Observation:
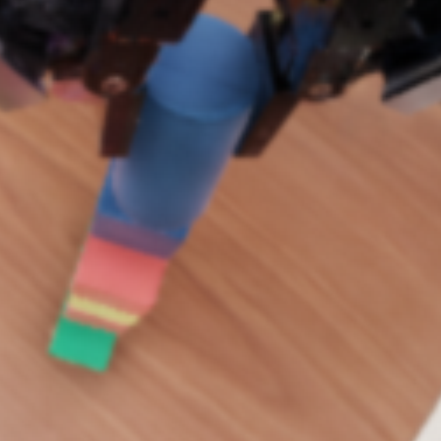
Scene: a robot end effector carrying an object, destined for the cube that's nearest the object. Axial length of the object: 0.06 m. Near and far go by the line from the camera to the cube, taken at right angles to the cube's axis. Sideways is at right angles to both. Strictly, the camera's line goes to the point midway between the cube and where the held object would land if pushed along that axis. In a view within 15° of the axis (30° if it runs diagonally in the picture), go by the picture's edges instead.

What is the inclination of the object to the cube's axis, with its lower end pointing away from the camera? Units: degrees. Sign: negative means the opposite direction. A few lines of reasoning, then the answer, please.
If it were straight, the object would be seen about 22° from end-on
It's seen about 28° from end-on
Its tail end leans 28 - 22 = 6° away from the camera, so its lower end points towards the camera
=> -6
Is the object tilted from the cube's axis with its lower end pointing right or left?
right
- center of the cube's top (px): (154, 182)
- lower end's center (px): (161, 185)
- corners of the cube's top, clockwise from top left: (121, 126), (210, 155), (187, 240), (94, 210)
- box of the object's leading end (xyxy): [111, 142, 210, 232]
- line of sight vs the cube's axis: 22°
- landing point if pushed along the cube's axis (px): (157, 194)
